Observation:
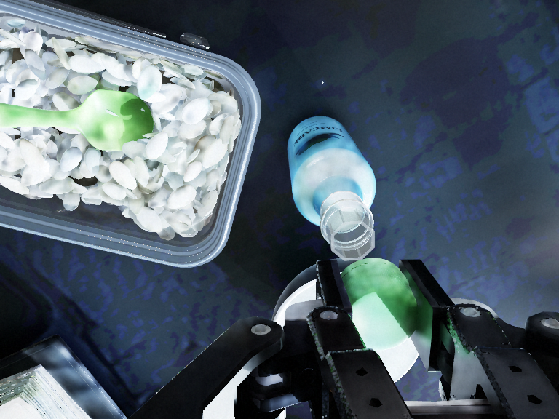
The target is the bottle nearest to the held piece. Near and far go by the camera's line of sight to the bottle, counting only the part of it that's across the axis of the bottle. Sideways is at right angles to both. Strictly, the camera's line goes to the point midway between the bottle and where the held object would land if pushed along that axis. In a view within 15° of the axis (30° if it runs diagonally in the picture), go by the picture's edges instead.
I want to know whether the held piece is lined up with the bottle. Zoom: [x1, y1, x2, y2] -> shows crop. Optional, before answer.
[260, 200, 460, 400]
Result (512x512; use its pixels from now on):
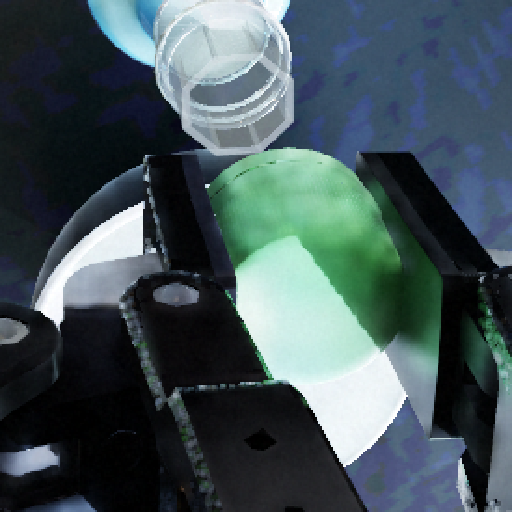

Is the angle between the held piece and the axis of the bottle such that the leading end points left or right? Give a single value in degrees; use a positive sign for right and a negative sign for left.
1

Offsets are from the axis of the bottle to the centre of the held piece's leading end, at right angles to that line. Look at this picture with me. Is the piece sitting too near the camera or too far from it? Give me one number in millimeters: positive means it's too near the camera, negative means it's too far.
+3.6 mm

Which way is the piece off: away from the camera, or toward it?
toward
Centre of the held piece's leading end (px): (281,226)
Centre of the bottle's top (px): (238,105)
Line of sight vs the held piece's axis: 35°
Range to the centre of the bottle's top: 21.0 cm
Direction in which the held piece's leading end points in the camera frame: [-0.01, -0.40, 0.91]

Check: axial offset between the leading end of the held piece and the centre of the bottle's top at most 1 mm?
No
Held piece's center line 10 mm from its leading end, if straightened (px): (296,267)
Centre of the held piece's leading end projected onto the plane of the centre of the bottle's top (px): (231,87)
